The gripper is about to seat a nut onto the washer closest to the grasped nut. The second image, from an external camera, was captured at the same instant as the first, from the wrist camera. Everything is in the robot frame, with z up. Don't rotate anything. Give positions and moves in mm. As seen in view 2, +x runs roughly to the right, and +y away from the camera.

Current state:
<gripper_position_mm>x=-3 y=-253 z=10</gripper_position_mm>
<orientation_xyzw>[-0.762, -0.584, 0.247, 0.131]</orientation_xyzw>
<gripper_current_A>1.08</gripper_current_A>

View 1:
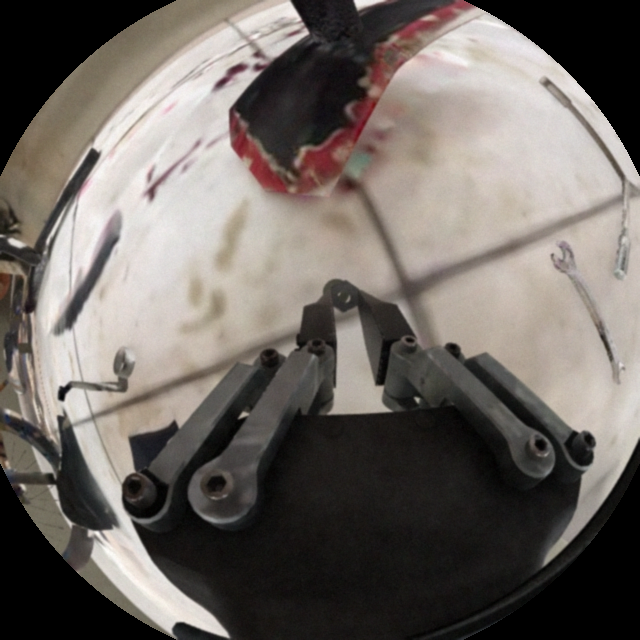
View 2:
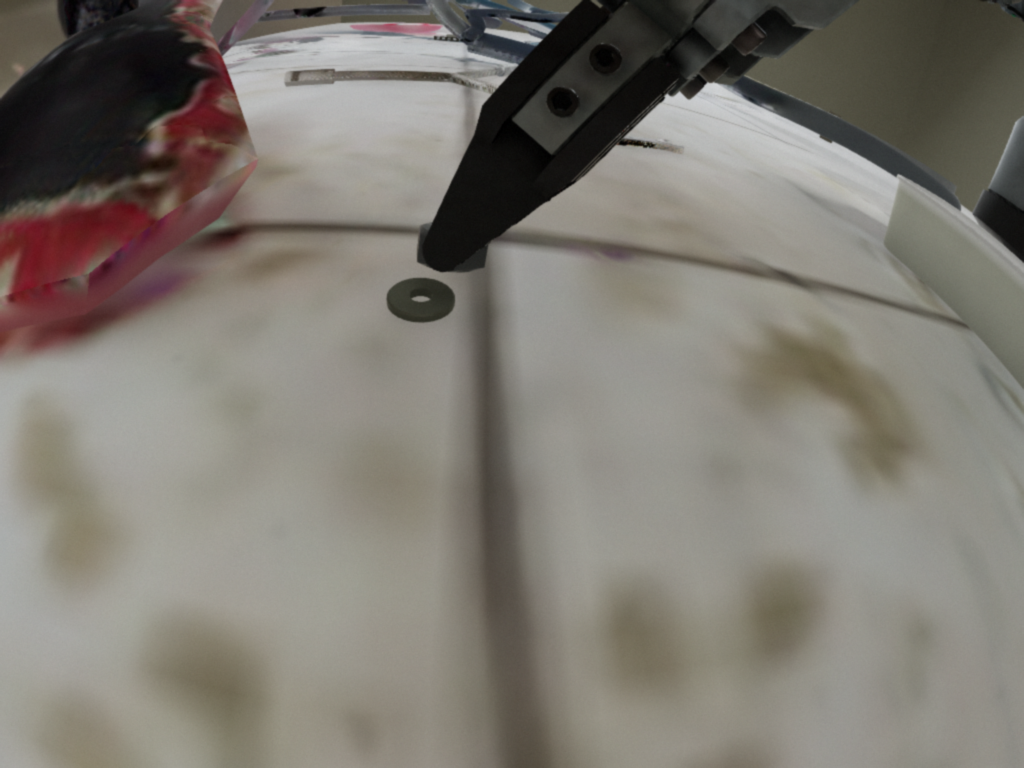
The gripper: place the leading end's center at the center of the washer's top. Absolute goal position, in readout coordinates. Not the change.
x=-8 y=-257 z=3
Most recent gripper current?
1.08 A
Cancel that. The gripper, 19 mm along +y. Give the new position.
x=-3 y=-234 z=10
